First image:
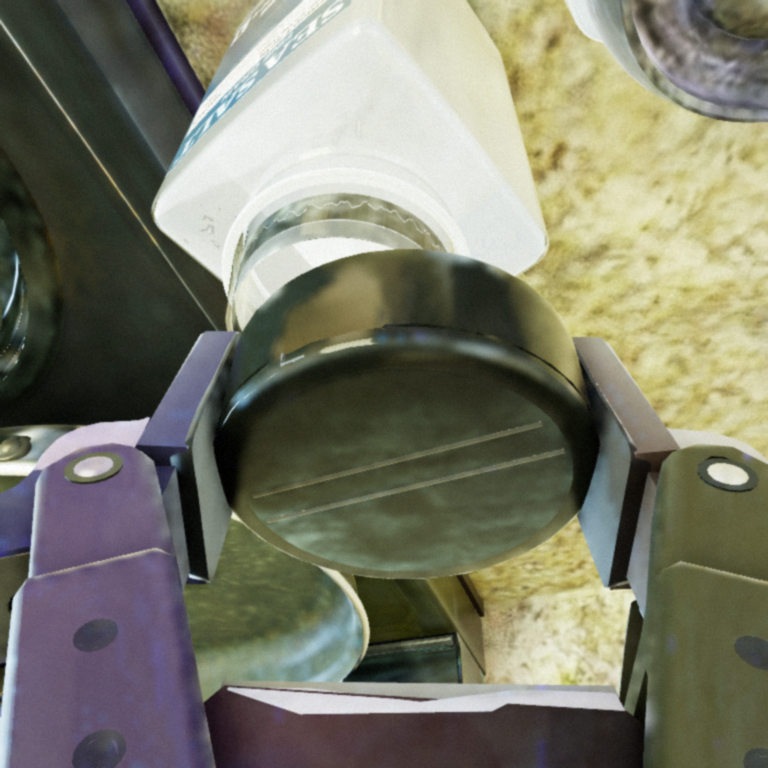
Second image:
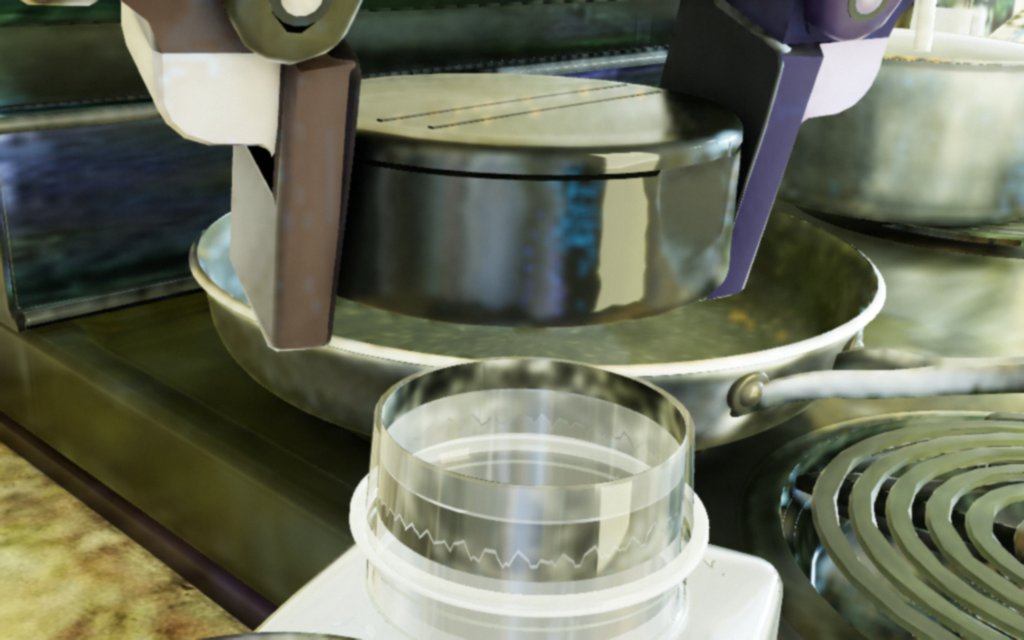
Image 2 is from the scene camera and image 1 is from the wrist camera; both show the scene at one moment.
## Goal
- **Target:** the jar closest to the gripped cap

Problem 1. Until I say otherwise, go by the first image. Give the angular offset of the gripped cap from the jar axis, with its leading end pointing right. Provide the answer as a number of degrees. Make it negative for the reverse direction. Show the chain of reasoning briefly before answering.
Leading end at (404, 388)
10 mm back along its center line: (404, 435)
If it were straight, that would be at (404, 435)
The difference has a component of 0.5 px right
At about 6.59 px/mm, that's 0.5 / 6.59 = 0.1 mm
Its rear end leans asin(0.1 / 10) = 1° that way, so its leading end points left
=> -1
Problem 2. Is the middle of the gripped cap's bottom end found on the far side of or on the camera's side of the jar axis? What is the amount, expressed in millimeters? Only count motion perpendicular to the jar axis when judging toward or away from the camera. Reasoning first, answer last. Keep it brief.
The first image: leading end at (404, 388), jar at (343, 331)
The second image: leading end at (511, 255), jar at (534, 414)
Let g be the gap along the axis, d the offset away from the first image's camera, and s the offset to the right in the first image
s ≈ 11.6 mm
In the first image it looks 8.2 mm out along the axis: 0.66 g + 0.75 d - 0.05 s = 8.2
In the second image it looks 20.2 mm out along the axis: 0.91 g + 0.37 d - 0.18 s = 20.2
Solving: g = 30.7 mm, d = -15.3 mm
=> 15.3 mm to the camera's side
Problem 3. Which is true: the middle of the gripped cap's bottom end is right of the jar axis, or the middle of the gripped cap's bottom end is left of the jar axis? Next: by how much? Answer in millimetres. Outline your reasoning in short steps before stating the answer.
Leading end at (404, 388), jar at (343, 331)
Gap along the axis ≈ 30.4 mm
Pushed straight on, it lands at (404, 275)
Its miss has a component of 58.1 px right
Scale that way ≈ 5.0 px/mm
Offset = 58.1 / 5.0 = 11.6 mm
=> 11.6 mm right
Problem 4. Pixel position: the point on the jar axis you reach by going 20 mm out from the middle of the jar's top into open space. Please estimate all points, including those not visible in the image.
(336, 401)
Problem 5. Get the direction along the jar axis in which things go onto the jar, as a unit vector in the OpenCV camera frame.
[0.02, -0.71, 0.70]
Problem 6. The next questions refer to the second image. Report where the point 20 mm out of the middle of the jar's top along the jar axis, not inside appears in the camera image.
(540, 289)
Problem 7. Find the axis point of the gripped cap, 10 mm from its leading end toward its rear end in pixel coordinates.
(514, 178)
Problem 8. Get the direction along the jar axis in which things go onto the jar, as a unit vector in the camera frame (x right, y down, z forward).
[-0.04, 0.94, 0.33]
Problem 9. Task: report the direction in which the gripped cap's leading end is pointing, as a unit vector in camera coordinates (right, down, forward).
[-0.04, 0.94, 0.34]
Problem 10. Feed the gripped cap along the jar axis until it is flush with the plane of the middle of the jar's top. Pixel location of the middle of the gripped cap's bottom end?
(502, 469)
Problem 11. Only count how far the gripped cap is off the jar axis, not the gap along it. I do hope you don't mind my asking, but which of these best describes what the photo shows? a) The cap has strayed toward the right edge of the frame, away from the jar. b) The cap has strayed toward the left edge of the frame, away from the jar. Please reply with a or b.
b
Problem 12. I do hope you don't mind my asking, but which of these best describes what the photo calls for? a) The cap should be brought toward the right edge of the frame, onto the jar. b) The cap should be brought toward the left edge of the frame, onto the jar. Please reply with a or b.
a
